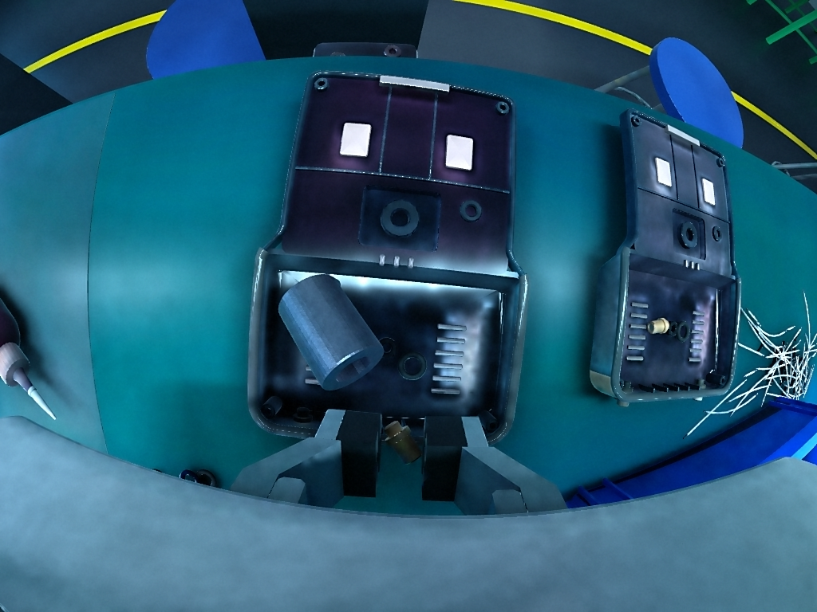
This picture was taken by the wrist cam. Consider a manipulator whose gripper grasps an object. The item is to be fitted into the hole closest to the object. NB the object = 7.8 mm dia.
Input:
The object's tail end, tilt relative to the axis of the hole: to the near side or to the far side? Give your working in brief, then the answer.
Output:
If it were straight, the object would be seen about 82° from end-on
It's seen about 95° from end-on
Its tail end leans 95 - 82 = 13° to the far side, so its leading end points to the near side
So: Far side

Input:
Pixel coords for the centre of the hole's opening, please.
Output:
(353, 369)

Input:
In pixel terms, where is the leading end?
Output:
(389, 424)

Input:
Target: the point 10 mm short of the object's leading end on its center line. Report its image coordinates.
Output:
(410, 453)

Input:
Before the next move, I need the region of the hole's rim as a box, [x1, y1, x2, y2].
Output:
[336, 356, 371, 381]

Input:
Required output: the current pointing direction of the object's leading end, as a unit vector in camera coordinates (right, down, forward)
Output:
[-0.55, -0.82, 0.15]

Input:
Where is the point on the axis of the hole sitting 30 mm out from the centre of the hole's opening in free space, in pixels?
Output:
(412, 453)

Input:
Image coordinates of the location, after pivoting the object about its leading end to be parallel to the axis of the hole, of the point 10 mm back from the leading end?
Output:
(410, 453)

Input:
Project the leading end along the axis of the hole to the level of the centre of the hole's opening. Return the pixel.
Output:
(351, 368)

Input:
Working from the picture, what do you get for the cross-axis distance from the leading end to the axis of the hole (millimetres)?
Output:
1.7 mm
